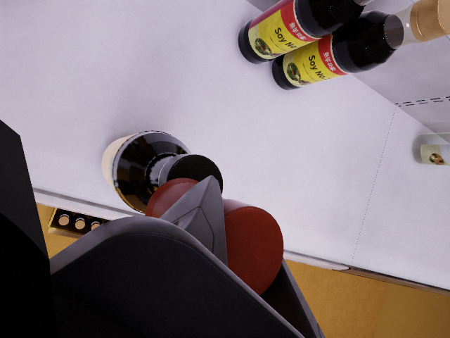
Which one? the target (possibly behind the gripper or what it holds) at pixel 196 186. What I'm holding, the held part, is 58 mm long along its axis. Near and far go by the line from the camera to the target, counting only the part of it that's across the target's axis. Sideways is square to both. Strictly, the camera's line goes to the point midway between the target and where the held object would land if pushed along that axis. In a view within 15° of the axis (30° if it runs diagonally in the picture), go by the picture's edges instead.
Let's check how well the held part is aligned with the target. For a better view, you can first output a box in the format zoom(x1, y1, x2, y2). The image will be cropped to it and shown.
zoom(70, 120, 270, 320)
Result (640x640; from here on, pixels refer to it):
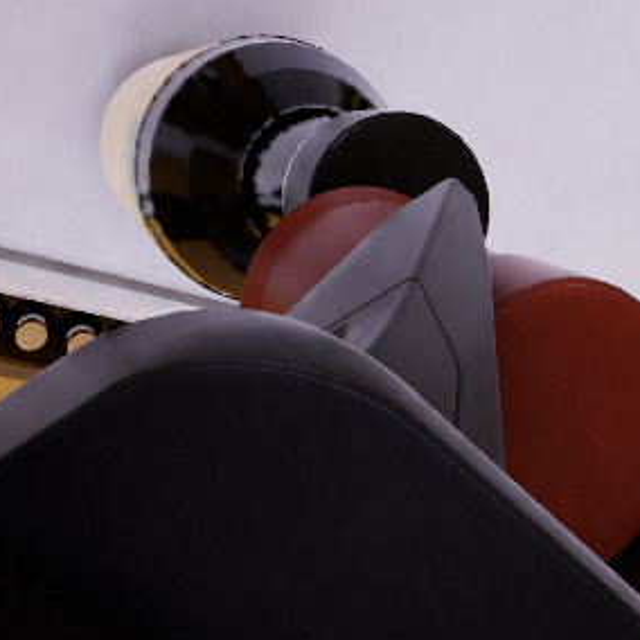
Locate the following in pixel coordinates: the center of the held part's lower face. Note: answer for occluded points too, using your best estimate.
(360, 309)
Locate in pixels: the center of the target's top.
(403, 212)
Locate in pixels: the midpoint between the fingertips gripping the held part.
(512, 301)
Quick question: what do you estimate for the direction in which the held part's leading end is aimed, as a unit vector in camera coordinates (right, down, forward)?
[-0.50, -0.10, 0.86]
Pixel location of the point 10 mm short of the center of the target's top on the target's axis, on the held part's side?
(425, 220)
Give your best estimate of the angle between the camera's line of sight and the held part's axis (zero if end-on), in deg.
26°
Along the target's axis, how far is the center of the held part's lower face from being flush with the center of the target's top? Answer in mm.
8 mm
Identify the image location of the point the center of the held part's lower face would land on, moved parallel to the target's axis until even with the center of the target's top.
(344, 298)
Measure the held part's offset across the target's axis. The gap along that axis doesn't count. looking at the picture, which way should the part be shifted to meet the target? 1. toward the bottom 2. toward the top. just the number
2
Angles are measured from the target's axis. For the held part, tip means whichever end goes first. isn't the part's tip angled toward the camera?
yes
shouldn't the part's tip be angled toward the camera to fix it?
no
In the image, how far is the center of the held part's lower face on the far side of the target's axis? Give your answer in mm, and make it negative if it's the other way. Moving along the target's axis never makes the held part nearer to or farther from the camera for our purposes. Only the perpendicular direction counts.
-2
